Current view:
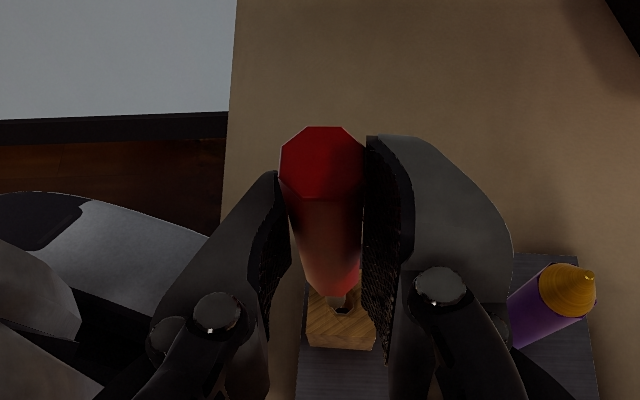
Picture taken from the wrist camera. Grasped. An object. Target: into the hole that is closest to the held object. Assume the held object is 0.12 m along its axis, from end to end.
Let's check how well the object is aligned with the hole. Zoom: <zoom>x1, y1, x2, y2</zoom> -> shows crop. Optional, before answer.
<zoom>280, 240, 380, 340</zoom>
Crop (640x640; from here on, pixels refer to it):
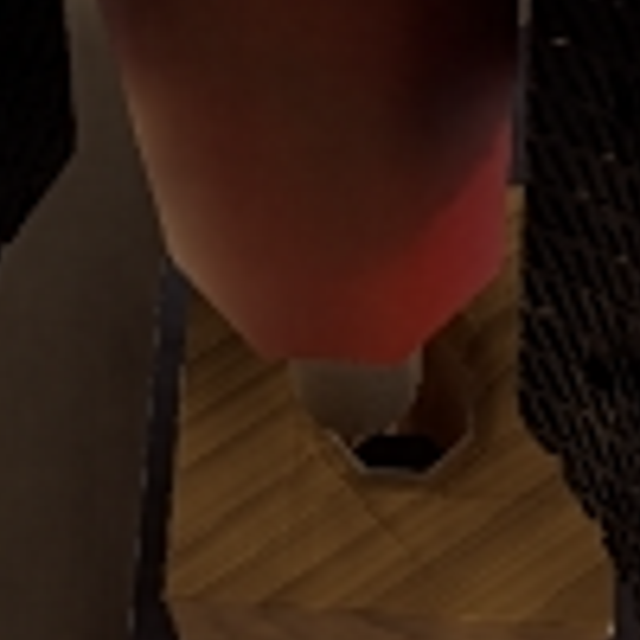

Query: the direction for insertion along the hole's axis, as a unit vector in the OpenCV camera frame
[0.04, 0.43, 0.90]

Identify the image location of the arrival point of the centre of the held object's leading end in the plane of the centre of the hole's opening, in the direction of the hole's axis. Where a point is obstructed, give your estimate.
[356, 396]

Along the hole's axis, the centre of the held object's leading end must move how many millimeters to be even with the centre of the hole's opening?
Unclear from nearly end-on: roughly 0 to 14 mm. A side view would help.

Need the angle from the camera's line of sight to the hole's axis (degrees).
14°

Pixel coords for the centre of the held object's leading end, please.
[356, 376]

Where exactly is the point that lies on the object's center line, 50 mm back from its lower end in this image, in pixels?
[333, 149]

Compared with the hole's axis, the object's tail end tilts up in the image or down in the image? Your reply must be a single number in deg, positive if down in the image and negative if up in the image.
+1

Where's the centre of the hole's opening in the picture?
[399, 390]

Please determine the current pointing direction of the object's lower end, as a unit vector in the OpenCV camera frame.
[0.05, 0.42, 0.91]

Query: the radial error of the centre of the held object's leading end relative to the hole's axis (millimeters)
3 mm

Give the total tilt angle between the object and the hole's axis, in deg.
1°
